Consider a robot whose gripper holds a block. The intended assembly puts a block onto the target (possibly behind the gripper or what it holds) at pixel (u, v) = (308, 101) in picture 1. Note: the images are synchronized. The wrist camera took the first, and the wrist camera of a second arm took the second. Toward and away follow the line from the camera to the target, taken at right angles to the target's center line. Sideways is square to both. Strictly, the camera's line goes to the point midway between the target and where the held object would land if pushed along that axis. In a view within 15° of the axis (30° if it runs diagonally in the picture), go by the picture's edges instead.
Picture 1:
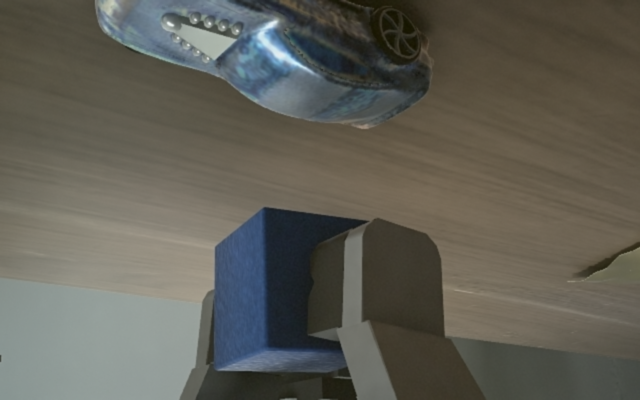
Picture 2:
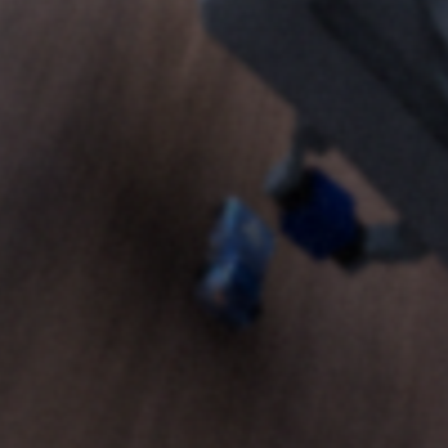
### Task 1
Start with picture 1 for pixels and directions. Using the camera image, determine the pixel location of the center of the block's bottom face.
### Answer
[296, 234]

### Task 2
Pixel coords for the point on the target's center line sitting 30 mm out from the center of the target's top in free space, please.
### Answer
[312, 231]

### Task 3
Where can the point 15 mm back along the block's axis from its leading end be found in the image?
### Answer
[298, 309]

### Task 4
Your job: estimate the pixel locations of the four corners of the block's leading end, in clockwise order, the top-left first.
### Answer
[213, 245], [263, 205], [384, 221], [322, 256]

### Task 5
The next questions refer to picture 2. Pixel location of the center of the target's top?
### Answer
[251, 262]

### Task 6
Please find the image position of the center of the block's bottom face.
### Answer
[299, 227]

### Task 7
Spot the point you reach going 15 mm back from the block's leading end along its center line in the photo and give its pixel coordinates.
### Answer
[321, 212]

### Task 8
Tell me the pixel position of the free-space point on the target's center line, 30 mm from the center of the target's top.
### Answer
[292, 234]

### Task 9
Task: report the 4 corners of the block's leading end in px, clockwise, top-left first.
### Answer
[280, 190], [320, 222], [319, 264], [278, 232]

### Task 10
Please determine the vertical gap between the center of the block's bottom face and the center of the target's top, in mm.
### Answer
32.0

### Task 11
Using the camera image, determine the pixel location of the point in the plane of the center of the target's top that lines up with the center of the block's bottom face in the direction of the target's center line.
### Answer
[256, 258]

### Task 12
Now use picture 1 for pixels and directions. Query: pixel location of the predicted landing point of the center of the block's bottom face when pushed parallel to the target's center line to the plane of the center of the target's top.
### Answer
[293, 91]

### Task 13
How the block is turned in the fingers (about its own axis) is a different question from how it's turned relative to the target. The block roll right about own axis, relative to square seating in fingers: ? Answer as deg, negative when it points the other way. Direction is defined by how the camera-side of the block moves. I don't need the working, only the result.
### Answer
-10

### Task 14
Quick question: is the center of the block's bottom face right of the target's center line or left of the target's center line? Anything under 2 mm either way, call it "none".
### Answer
Left

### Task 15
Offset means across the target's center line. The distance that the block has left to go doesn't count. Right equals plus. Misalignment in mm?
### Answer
-3.2 mm

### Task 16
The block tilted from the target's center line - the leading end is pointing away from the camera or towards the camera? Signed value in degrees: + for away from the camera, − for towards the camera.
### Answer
-1

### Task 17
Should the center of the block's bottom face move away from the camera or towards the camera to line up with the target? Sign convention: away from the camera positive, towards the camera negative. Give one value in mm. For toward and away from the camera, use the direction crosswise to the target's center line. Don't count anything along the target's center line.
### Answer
4.5

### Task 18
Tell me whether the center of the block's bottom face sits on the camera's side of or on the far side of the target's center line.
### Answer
Camera's side
